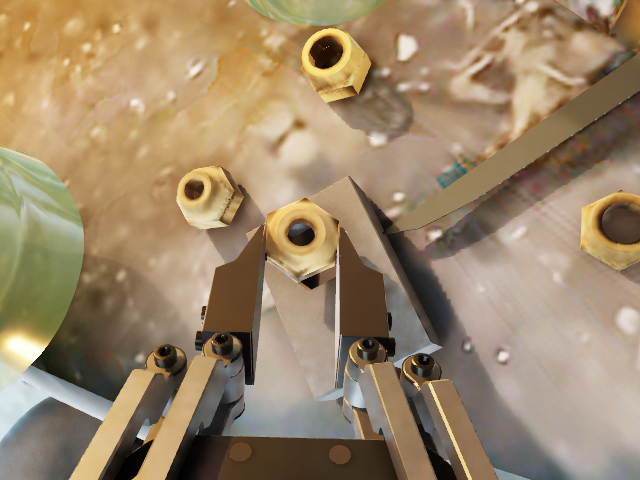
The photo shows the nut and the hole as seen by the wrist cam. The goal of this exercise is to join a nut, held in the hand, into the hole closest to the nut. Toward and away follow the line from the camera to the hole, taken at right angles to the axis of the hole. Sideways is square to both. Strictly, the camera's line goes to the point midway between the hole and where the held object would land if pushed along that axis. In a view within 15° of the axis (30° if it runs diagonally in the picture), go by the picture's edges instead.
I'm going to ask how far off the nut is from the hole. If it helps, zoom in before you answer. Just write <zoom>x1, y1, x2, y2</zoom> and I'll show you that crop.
<zoom>220, 140, 390, 310</zoom>
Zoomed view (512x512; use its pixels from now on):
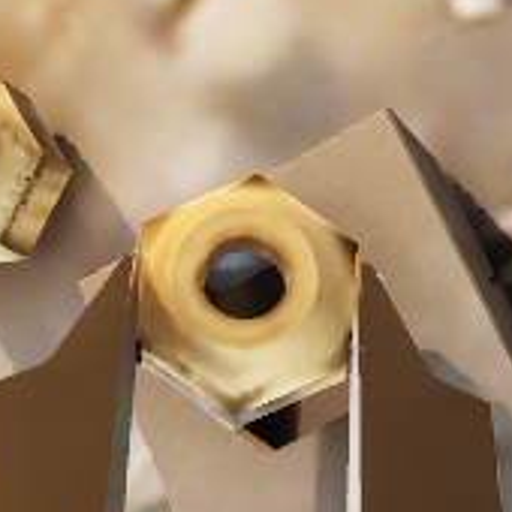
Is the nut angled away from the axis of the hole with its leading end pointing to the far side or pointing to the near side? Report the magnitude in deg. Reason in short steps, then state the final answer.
Leading end at (244, 312)
10 mm back along its center line: (244, 294)
If it were straight, that would be at (212, 293)
The difference has a component of 25.4 px to the near side
At about 8.17 px/mm, that's 25.4 / 8.17 = 3.1 mm
Its back end leans asin(3.1 / 10) = 18° that way, so its leading end points to the far side
So: Far side, 18°
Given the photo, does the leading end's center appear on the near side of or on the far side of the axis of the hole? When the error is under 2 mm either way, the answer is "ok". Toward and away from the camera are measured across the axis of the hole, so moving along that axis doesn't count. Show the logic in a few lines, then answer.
Leading end at (244, 312), hole at (279, 334)
Gap along the axis ≈ 11.1 mm
Pushed straight in, it lands at (276, 331)
Its miss has a component of 3.5 px to the far side
Scale that way ≈ 7.56 px/mm
Offset = 3.5 / 7.56 = 0.5 mm
So: ok
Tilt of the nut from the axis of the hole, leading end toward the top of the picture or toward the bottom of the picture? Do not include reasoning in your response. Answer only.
Down
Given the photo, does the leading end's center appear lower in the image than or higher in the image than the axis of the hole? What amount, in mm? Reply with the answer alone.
Higher, 0.1 mm
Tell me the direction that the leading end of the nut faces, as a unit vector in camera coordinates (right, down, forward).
[-0.03, 0.21, 0.98]
